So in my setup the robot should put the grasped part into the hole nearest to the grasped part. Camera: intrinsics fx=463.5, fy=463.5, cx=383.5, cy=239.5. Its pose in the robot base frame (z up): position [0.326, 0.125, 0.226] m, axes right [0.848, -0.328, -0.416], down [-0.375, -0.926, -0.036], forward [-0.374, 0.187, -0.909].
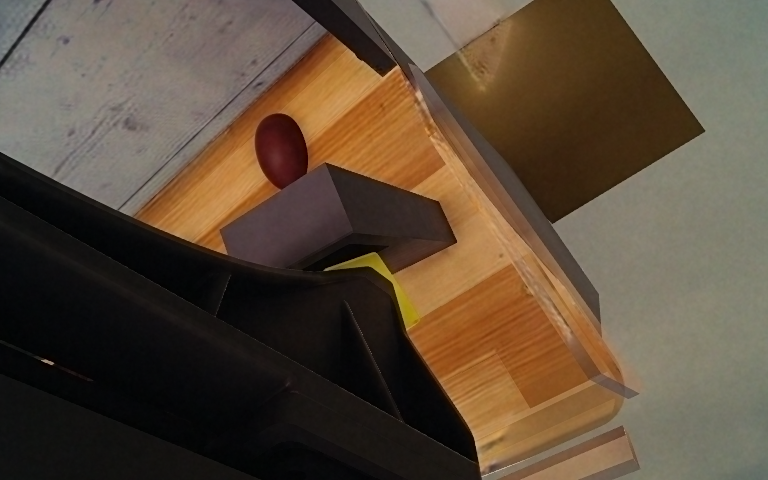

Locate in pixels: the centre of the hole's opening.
(336, 263)

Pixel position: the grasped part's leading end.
(327, 279)

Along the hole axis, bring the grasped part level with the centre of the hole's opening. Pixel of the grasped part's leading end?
(323, 268)

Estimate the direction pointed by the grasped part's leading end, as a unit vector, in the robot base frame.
[-0.23, 0.97, 0.04]

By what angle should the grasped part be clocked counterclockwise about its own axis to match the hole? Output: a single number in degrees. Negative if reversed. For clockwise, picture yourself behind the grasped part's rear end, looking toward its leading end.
-13

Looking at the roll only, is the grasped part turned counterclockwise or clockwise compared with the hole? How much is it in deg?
counterclockwise, 13 degrees

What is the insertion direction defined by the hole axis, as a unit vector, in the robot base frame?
[-0.07, 1.00, 0.00]

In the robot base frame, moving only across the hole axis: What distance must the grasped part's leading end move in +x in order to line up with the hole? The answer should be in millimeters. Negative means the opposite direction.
4

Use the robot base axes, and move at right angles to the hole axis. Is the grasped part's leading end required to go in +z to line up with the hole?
no

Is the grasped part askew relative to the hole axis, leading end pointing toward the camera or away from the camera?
away

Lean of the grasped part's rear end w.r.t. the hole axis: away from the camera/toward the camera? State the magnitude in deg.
toward, 3 degrees

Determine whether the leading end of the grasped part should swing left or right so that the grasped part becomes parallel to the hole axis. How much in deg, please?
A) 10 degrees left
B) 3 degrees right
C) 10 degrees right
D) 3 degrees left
C

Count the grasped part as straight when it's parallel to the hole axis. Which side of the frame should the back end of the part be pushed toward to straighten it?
Left
